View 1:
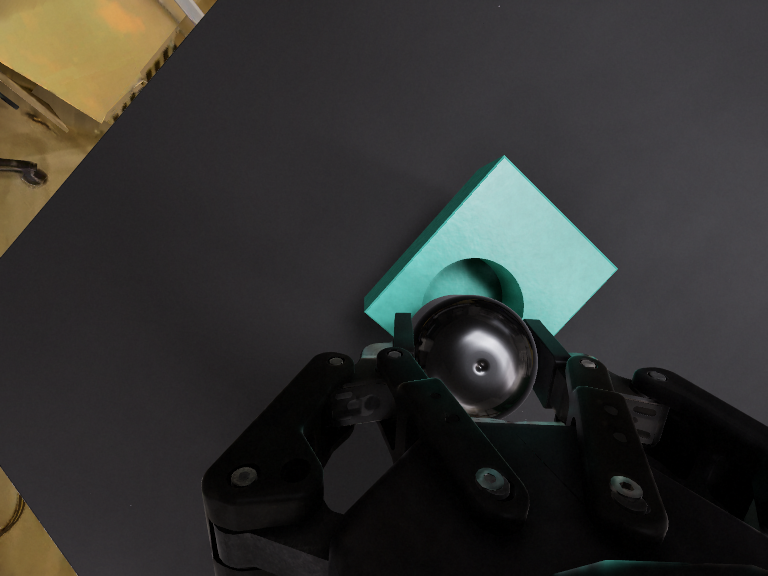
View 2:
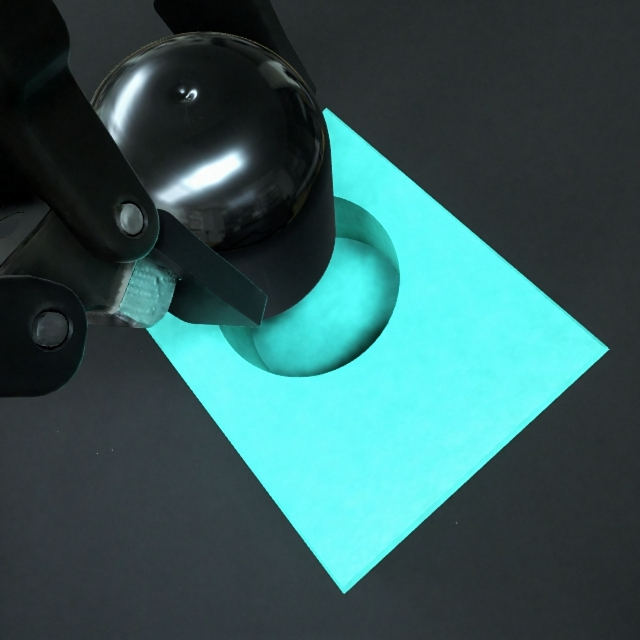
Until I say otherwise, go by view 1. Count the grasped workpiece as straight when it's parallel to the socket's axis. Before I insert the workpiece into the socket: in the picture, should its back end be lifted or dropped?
Dropped
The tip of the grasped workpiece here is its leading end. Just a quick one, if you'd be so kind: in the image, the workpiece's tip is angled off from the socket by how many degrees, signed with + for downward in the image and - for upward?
+10.2°
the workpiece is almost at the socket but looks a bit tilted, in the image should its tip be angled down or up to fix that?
its tip should be angled up.
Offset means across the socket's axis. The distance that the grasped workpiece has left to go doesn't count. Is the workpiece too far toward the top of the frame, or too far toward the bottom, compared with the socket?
Too far toward the bottom
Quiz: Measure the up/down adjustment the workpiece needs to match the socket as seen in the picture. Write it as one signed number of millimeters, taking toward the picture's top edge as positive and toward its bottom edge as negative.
+17.3 mm
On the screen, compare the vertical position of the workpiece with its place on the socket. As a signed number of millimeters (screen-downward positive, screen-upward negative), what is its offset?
+17.3 mm
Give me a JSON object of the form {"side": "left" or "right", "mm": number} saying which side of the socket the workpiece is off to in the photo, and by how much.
{"side": "left", "mm": 10.2}
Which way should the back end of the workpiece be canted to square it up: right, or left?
It should be canted right.
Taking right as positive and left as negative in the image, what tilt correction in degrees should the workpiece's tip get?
-4.4°
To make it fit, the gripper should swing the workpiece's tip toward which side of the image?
Left
